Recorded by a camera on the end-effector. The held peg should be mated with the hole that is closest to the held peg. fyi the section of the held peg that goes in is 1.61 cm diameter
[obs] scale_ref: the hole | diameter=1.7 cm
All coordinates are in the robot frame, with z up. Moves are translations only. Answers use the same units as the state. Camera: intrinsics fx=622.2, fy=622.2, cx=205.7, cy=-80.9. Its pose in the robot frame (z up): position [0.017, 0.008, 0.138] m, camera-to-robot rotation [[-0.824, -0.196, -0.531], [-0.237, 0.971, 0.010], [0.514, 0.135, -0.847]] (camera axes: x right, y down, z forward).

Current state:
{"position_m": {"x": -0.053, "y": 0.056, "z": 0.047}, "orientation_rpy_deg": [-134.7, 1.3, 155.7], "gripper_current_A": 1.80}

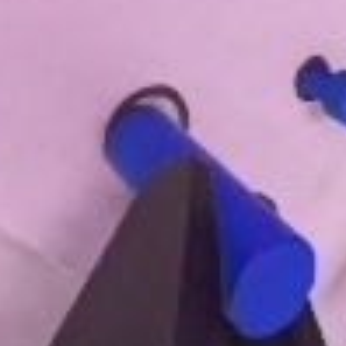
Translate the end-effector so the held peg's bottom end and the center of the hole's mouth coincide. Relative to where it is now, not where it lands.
{"x": -0.006, "y": 0.001, "z": -0.006}
